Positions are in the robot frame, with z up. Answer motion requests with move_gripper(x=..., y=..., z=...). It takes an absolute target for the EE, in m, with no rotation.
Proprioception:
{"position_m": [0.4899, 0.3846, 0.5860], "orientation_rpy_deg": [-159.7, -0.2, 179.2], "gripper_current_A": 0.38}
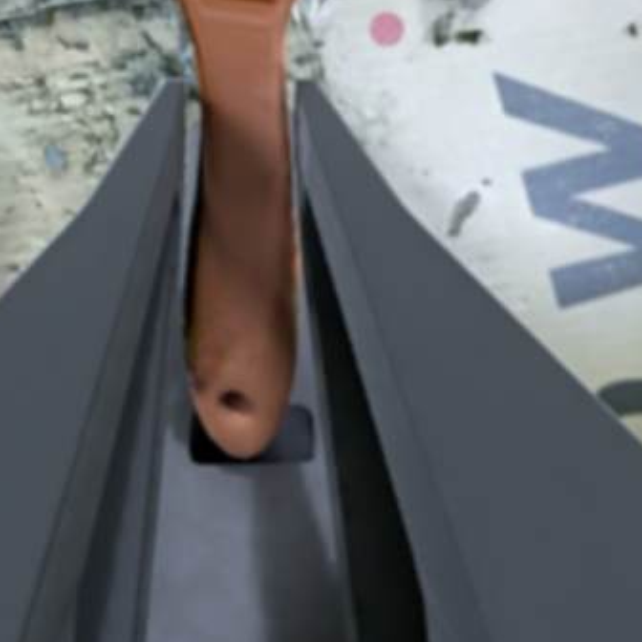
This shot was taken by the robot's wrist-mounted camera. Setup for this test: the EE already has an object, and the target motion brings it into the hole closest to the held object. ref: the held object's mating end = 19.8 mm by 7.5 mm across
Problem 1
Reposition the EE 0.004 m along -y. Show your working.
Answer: Now at [0.4899, 0.3846, 0.5860]
Move by [0.0000, -0.0040, 0.0000]
x: 0.4899 + 0.0000 = 0.4899
y: 0.3846 - 0.0040 = 0.3806
z: 0.5860 + 0.0000 = 0.5860
So: move_gripper(x=0.4899, y=0.3806, z=0.5860)
